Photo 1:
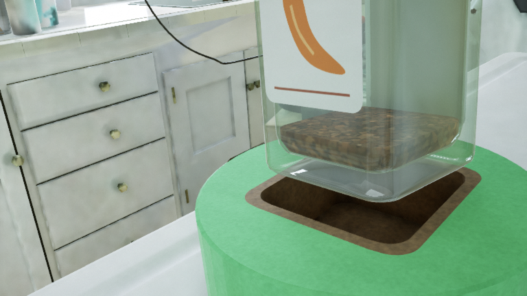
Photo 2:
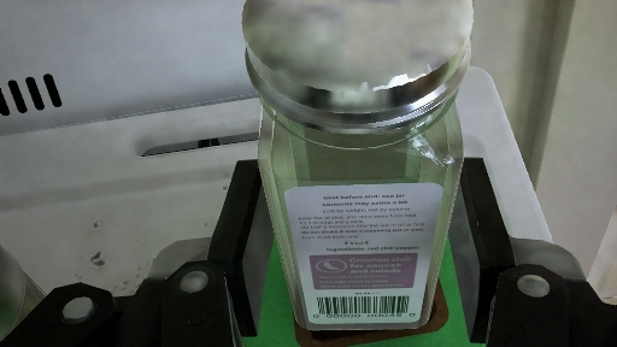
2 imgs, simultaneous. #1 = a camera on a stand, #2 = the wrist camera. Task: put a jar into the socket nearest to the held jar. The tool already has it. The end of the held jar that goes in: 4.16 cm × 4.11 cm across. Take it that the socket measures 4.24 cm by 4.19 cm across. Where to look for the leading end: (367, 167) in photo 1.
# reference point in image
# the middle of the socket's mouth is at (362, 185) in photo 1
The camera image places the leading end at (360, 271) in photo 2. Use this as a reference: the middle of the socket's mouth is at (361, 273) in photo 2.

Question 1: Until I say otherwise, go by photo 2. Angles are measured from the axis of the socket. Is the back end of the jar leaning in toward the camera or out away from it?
toward
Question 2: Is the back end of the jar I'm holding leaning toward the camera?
Yes.
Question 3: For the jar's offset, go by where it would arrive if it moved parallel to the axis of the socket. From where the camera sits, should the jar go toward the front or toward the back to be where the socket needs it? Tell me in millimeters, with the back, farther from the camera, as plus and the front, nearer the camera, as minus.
+2.0 mm
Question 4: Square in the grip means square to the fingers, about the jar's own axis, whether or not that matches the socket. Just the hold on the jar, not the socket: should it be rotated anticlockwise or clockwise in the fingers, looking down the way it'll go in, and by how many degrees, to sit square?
Clockwise, 2°
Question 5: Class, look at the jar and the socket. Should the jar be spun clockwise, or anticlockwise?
anticlockwise
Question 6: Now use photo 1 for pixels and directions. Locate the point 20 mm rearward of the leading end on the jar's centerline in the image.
(366, 92)
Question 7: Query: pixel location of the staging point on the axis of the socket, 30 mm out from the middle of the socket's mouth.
(362, 75)
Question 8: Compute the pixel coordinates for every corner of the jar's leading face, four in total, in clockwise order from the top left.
(260, 172), (356, 139), (479, 162), (386, 211)
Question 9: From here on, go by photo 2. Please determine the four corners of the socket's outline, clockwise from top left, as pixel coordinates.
(294, 233), (410, 212), (440, 320), (306, 343)
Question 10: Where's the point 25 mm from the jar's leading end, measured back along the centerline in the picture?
(359, 232)
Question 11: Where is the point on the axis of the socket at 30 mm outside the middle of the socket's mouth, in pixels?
(352, 220)
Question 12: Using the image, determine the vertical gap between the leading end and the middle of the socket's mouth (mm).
4.7
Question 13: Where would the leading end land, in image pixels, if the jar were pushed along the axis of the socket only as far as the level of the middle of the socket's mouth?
(361, 278)
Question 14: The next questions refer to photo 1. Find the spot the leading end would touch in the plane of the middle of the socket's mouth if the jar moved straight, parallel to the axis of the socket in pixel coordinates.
(367, 183)
